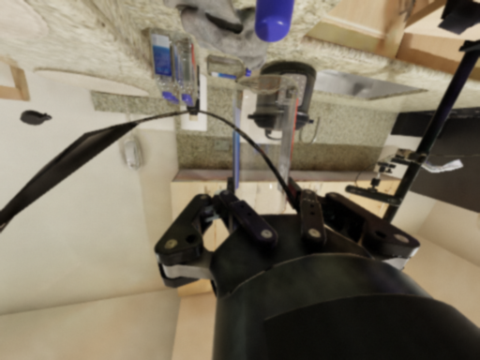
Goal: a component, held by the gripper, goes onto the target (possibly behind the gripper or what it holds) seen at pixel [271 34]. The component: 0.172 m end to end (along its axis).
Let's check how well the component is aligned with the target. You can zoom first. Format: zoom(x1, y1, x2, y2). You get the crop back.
zoom(130, 0, 360, 230)
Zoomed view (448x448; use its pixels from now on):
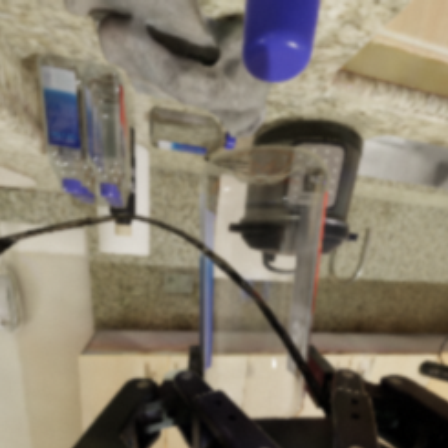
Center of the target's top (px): [274, 67]
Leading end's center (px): [261, 164]
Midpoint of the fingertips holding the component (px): [248, 356]
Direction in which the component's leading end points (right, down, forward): [0.01, -0.96, -0.28]
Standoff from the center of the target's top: 36.2 mm
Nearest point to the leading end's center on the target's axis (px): [263, 161]
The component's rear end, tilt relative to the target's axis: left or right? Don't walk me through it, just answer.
Right
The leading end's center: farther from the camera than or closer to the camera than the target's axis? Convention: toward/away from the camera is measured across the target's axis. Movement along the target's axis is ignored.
Farther
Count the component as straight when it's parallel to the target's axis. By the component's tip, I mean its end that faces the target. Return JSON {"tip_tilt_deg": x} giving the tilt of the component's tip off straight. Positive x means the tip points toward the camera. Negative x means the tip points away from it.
{"tip_tilt_deg": -3}
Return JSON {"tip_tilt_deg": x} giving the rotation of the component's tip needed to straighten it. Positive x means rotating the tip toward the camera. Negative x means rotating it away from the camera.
{"tip_tilt_deg": 3}
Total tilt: 5°
